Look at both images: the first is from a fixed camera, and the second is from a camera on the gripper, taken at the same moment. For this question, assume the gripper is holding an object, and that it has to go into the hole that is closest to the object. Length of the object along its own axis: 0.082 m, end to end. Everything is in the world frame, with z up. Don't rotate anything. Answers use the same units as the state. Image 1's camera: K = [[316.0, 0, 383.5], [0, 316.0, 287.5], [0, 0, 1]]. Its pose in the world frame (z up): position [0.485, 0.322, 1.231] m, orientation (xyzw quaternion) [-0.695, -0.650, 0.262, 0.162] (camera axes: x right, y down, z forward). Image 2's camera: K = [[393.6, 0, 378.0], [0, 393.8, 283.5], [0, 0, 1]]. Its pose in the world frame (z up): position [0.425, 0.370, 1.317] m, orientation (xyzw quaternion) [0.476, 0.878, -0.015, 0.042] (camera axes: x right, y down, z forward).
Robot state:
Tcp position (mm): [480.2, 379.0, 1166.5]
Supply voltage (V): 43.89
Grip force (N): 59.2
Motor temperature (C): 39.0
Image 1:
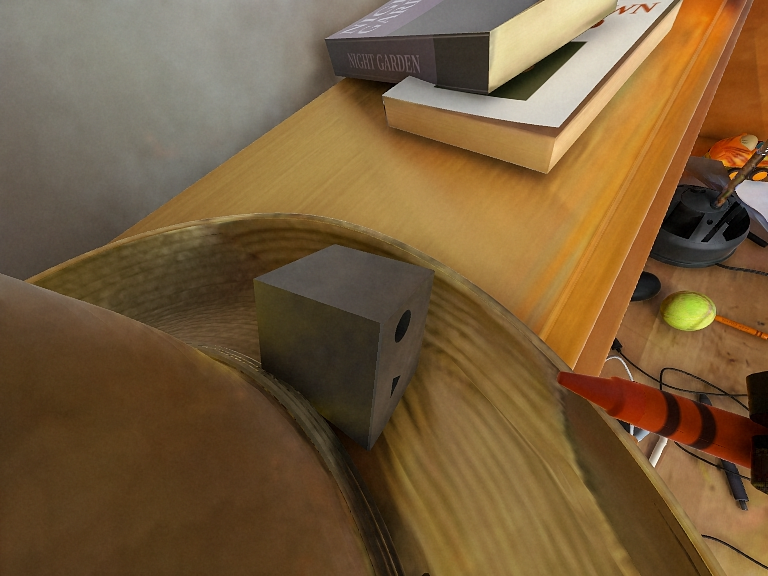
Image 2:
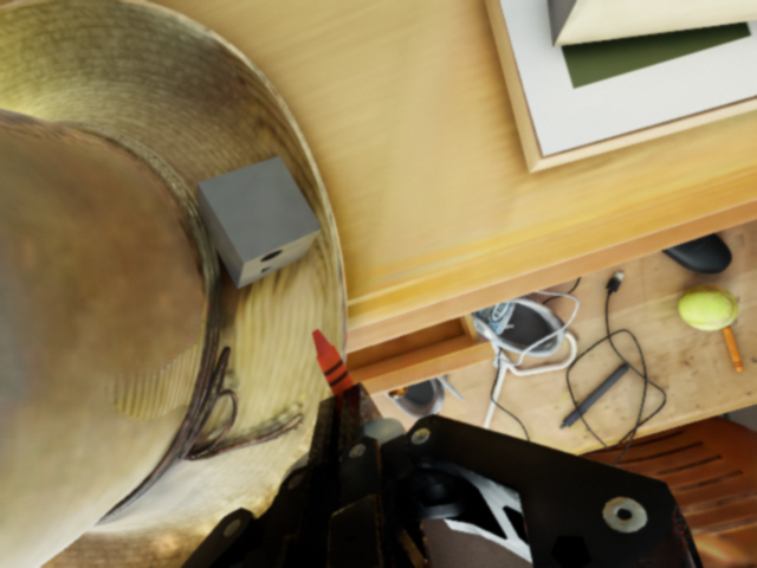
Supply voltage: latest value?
43.89 V

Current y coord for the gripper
379.0

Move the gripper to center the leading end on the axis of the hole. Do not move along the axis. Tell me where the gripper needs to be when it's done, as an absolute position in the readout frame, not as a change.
[480.3, 378.9, 1165.8]
